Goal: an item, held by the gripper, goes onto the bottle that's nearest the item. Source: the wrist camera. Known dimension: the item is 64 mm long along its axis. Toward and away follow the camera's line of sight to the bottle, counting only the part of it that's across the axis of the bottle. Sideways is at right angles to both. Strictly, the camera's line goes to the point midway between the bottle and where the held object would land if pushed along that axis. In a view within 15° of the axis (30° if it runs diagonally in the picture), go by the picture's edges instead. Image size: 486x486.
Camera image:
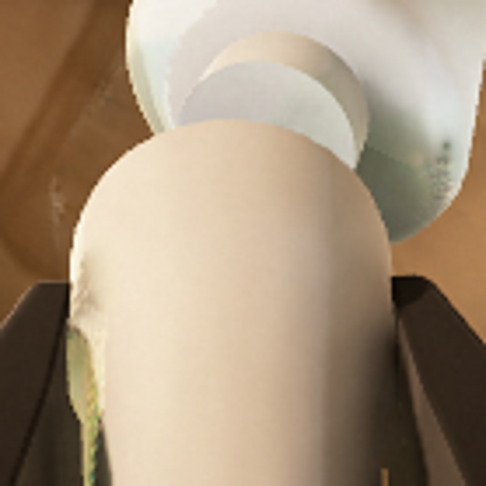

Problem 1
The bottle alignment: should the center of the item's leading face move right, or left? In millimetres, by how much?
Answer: 1.5 mm left

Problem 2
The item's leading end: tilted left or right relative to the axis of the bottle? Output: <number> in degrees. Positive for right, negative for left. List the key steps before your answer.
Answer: Leading end at (231,251)
20 mm back along its center line: (230,434)
If it were straight, that would be at (160,392)
The difference has a component of 82.3 px right
At about 15.71 px/mm, that's 82.3 / 15.71 = 5.2 mm
Its tail end leans asin(5.2 / 20) = 15° that way, so its leading end points left
Answer: -15

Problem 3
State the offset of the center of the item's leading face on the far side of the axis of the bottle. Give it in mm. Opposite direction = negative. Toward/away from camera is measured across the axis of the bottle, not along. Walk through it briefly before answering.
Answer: Leading end at (231,251), bottle at (264,146)
Gap along the axis ≈ 14.4 mm
Pushed straight on, it lands at (269,175)
Its miss has a component of 23.3 px farther from the camera
Scale that way ≈ 10.43 px/mm
Offset = 23.3 / 10.43 = 2.2 mm
Answer: 2.2

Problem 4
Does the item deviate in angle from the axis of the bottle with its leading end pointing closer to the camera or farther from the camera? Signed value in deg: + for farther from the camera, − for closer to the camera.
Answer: -2
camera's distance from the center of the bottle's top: 12.8 cm
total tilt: 15°
